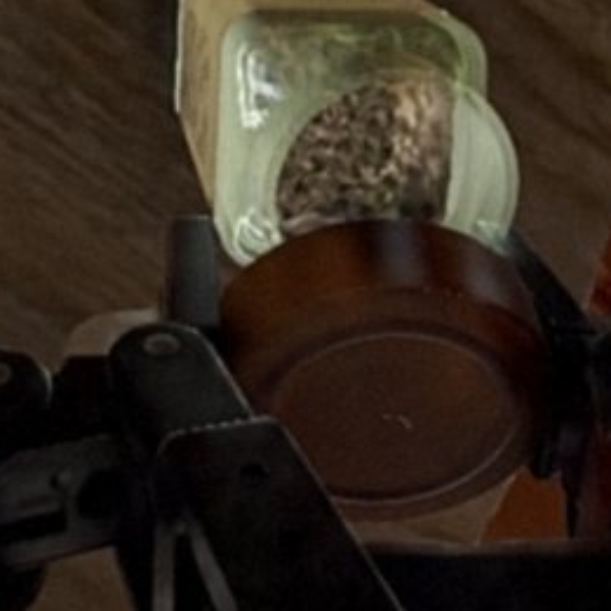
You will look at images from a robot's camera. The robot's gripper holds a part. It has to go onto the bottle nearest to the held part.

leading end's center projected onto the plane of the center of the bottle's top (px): x=345, y=298

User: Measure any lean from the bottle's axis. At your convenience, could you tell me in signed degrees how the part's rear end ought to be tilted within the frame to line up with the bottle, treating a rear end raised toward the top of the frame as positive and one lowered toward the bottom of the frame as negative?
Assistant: +18°

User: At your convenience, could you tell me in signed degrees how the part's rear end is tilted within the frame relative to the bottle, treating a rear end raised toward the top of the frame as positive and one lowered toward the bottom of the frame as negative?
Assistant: -18°
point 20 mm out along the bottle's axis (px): x=437, y=252

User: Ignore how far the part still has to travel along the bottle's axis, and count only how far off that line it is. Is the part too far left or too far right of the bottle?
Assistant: left

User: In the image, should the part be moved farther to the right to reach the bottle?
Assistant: Yes
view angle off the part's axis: 48 deg
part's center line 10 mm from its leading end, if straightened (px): x=391, y=384

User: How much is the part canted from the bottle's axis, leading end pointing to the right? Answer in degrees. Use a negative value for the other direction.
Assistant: +6

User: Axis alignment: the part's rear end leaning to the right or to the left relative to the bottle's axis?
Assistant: left

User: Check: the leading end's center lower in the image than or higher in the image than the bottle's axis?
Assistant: lower

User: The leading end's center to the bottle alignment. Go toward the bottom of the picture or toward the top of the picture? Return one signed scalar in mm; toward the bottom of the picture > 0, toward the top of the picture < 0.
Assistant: -15.8
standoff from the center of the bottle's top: 13.7 mm
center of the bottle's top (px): x=392, y=195
